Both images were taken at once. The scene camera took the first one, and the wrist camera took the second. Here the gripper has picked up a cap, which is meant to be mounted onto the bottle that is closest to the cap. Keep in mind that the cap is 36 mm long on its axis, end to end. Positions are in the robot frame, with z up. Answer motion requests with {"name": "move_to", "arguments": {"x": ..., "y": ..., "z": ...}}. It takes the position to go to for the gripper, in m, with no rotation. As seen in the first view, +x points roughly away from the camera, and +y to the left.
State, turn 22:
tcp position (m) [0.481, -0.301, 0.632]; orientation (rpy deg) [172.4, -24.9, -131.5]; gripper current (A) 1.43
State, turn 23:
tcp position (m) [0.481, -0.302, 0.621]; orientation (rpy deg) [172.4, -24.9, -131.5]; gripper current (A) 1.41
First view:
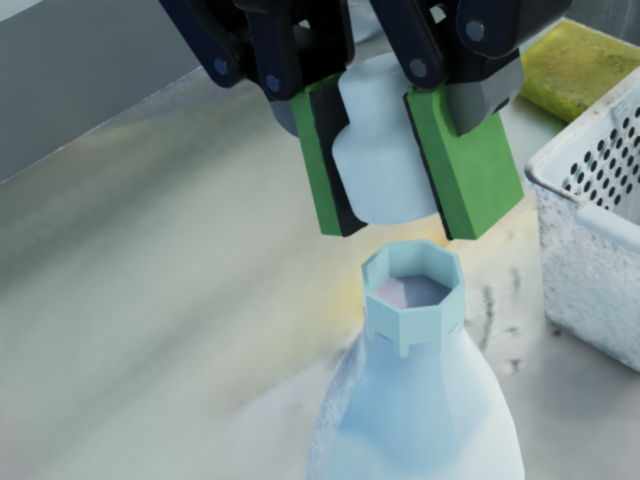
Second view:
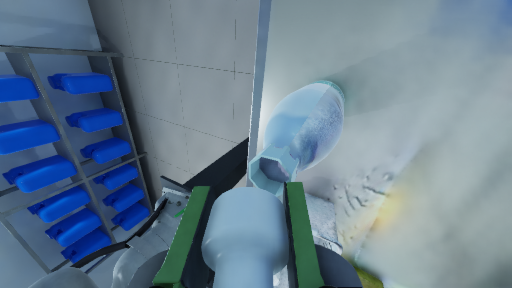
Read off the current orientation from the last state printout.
[172.4, -24.9, -131.5]
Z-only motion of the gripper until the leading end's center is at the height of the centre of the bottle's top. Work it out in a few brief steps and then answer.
Now at [0.481, -0.302, 0.621]
Move by [0.000, 0.000, -0.027]
x: 0.481 + 0.000 = 0.481
y: -0.302 + 0.000 = -0.302
z: 0.621 - 0.027 = 0.594
=> {"name": "move_to", "arguments": {"x": 0.481, "y": -0.302, "z": 0.594}}
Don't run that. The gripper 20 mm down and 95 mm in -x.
{"name": "move_to", "arguments": {"x": 0.386, "y": -0.302, "z": 0.601}}
